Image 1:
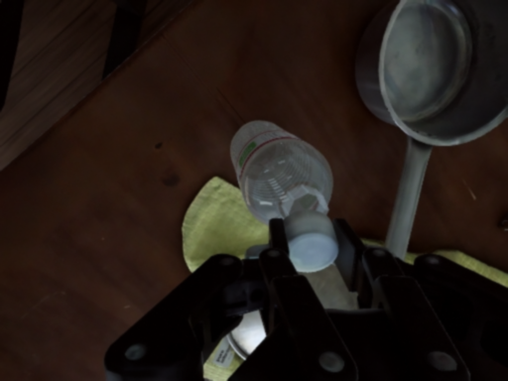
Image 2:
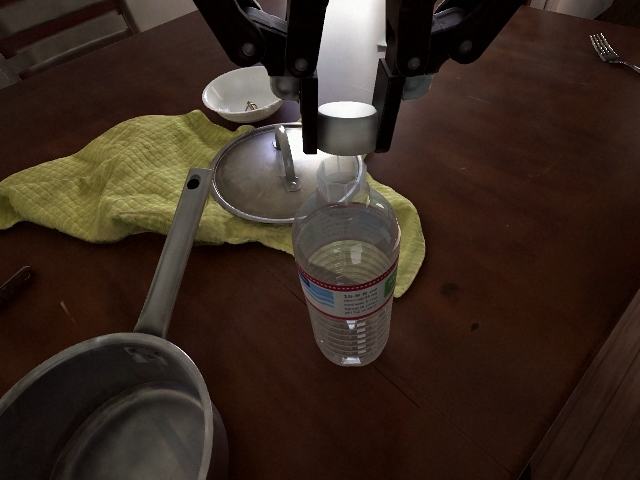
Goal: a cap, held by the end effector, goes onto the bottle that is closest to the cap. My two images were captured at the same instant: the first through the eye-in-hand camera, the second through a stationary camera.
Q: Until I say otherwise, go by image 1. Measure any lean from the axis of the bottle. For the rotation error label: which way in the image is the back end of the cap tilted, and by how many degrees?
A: Left, 7°
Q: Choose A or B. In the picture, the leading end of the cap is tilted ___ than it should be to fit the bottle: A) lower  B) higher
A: B
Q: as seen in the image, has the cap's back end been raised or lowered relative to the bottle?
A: it's been lowered.
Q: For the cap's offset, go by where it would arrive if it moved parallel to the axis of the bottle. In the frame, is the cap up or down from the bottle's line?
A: It's down from the line in the frame.
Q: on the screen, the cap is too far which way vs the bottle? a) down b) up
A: a
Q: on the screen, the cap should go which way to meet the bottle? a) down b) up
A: b
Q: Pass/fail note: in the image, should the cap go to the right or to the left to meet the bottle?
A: To the right
